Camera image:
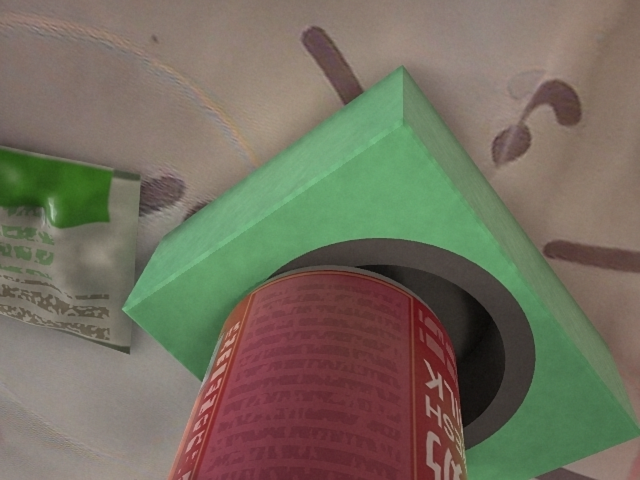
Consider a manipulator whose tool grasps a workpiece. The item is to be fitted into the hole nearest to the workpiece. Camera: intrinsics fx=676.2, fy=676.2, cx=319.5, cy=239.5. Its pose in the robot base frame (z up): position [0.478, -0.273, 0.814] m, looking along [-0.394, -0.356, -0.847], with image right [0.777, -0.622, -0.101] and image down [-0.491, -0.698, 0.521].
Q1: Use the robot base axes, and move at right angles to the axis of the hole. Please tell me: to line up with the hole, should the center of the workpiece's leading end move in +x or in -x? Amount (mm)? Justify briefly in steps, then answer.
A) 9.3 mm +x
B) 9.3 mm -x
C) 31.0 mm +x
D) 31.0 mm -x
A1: Move right ≈ 12.7 mm, along [0.76, -0.65, 0.00]
Move away from the camera ≈ 0.6 mm, along [-0.65, -0.76, 0.00]
x: 12.7 × 0.76 + 0.6 × -0.65 = 9.3 mm
Answer: A

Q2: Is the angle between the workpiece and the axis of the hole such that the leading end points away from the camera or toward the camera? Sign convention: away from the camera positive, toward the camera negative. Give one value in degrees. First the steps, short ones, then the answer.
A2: If it were straight, the workpiece would be seen about 42° from end-on
It's seen about 41° from end-on
Its back end leans 42 - 41 = 1° toward the camera, so its leading end points away from the camera
Answer: 1

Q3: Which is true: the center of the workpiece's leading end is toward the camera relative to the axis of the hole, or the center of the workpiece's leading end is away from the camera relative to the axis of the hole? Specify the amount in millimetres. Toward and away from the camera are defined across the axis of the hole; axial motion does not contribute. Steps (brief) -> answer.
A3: Leading end at [335, 360], hole at [381, 364]
Gap along the axis ≈ 0.4 mm
Pushed straight in, it lands at [336, 359]
Its miss has a component of 1.6 px toward the camera
Scale that way ≈ 2.76 px/mm
Offset = 1.6 / 2.76 = 0.6 mm
Answer: toward, 0.6 mm

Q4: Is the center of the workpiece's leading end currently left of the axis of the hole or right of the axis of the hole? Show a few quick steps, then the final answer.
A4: Leading end at [335, 360], hole at [381, 364]
Gap along the axis ≈ 0.4 mm
Pushed straight in, it lands at [336, 359]
Its miss has a component of 46.3 px left
Scale that way ≈ 3.65 px/mm
Offset = 46.3 / 3.65 = 12.7 mm
Answer: left

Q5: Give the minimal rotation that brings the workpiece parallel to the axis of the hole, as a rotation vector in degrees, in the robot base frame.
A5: [1, 0, 0]

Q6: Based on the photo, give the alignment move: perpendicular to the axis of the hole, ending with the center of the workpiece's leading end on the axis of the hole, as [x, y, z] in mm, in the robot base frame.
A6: [9.3, -8.6, 0.0]

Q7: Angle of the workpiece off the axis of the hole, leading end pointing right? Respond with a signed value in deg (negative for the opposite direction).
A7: 0

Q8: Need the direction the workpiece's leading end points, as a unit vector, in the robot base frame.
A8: [0.00, -0.01, -1.00]
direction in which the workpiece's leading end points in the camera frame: [0.10, -0.51, 0.85]
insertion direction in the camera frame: [0.10, -0.52, 0.85]
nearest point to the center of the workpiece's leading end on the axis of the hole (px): [381, 365]
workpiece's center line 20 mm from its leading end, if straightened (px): [329, 413]
